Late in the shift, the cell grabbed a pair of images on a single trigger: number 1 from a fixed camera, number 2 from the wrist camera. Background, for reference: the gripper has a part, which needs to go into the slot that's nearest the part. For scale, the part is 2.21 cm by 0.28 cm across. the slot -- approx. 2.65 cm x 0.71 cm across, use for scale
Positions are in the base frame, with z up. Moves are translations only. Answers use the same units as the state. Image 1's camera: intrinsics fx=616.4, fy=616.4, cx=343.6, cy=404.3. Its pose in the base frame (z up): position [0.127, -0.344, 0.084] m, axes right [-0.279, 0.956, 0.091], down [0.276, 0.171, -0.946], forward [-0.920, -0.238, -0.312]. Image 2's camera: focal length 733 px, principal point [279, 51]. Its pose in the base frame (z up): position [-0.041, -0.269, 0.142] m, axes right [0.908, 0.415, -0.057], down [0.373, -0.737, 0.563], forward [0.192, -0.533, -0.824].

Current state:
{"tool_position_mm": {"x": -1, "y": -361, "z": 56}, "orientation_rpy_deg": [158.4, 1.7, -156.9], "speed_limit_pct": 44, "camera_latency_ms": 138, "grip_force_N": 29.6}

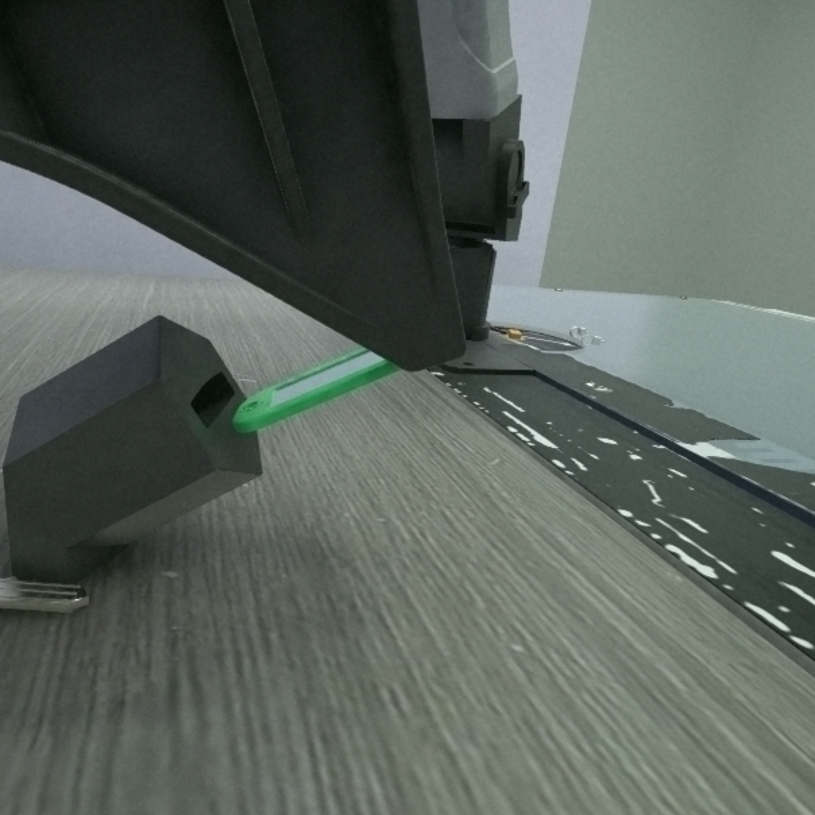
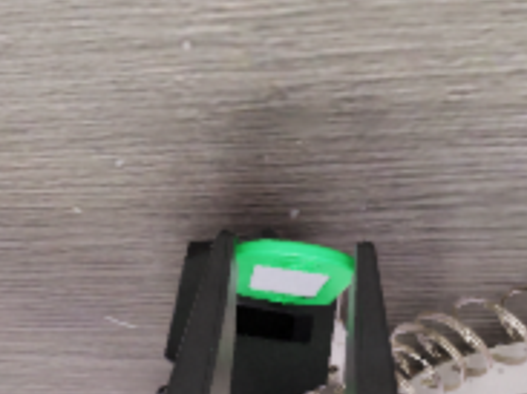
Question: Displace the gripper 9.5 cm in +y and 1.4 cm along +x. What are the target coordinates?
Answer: {"x": 13, "y": -266, "z": 56}
